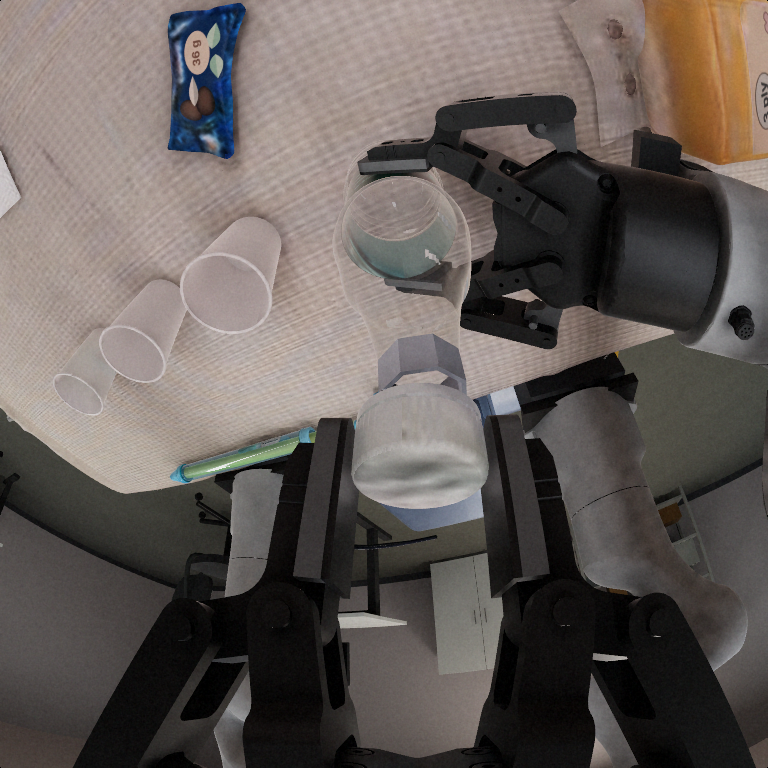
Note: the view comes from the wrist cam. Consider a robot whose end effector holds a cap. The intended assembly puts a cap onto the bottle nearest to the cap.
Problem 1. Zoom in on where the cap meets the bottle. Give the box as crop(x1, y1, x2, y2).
crop(260, 300, 480, 520)
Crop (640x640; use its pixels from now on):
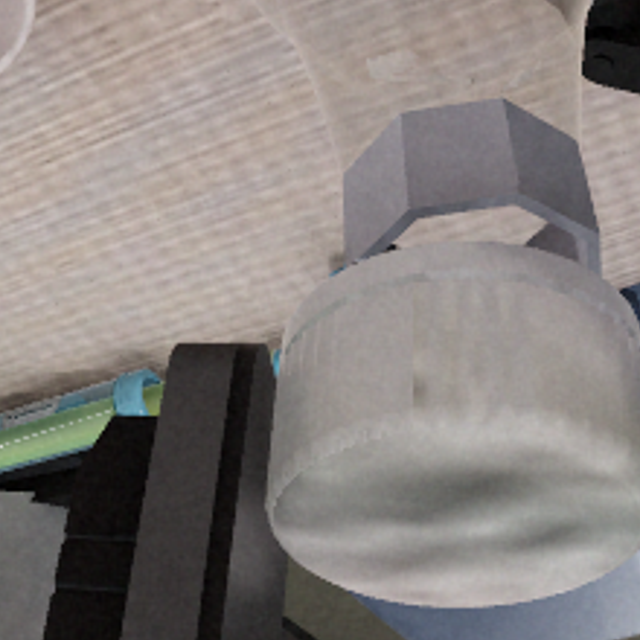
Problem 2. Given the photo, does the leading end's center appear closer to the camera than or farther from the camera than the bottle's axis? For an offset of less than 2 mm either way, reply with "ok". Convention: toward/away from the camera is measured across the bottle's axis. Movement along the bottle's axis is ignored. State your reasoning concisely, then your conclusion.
Leading end at (462, 361), bottle at (478, 288)
Gap along the axis ≈ 12.3 mm
Pushed straight on, it lands at (450, 255)
Its miss has a component of 36.1 px closer to the camera
Scale that way ≈ 6.78 px/mm
Offset = 36.1 / 6.78 = 5.3 mm
=> Closer
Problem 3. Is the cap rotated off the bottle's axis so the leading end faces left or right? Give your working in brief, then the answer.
Leading end at (462, 361)
10 mm back along its center line: (464, 460)
If it were straight, that would be at (473, 460)
The difference has a component of 8.3 px left
At about 12.31 px/mm, that's 8.3 / 12.31 = 0.7 mm
Its rear end leans asin(0.7 / 10) = 4° that way, so its leading end points right
=> Right
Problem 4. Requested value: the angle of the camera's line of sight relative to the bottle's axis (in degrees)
51
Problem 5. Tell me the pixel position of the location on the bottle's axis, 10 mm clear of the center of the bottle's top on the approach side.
(489, 371)
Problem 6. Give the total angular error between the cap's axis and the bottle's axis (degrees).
4
